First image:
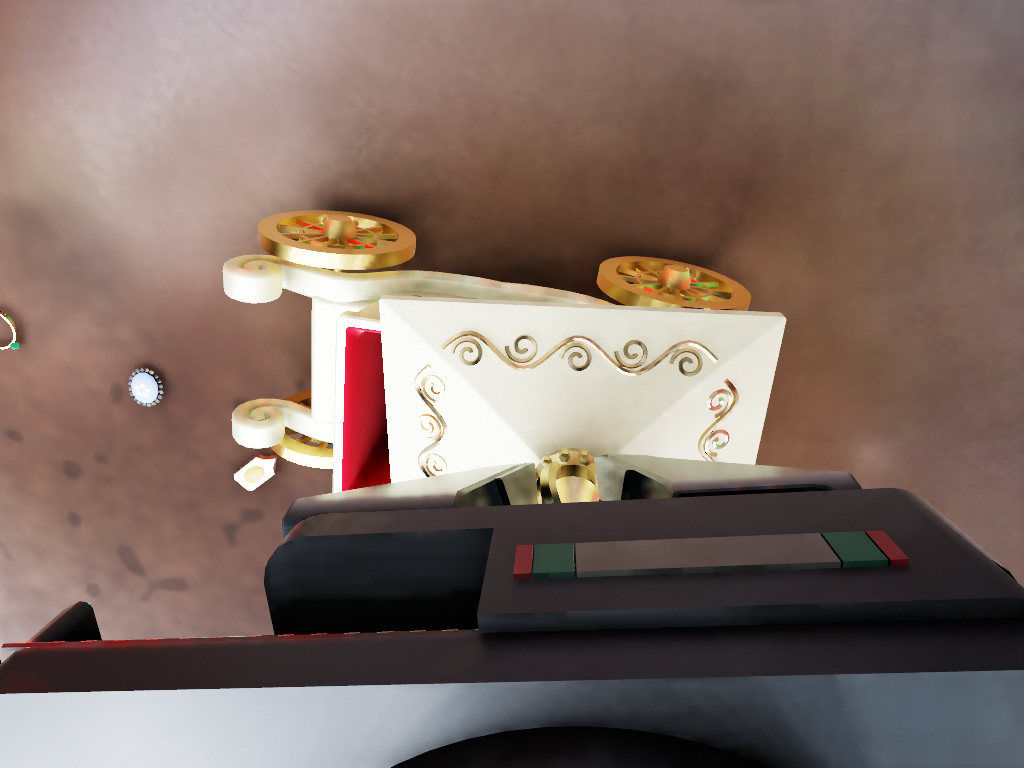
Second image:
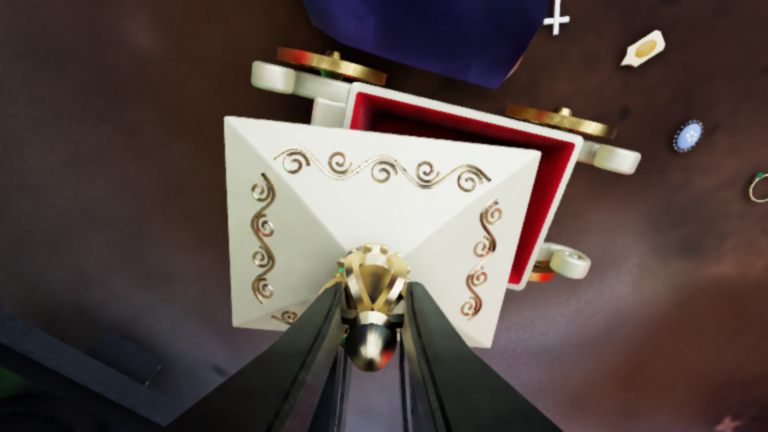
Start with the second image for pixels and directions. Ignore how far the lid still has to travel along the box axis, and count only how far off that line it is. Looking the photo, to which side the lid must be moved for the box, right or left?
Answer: Right

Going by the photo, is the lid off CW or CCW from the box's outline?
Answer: It's off 6.8° CCW.

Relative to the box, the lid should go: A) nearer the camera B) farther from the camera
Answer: A
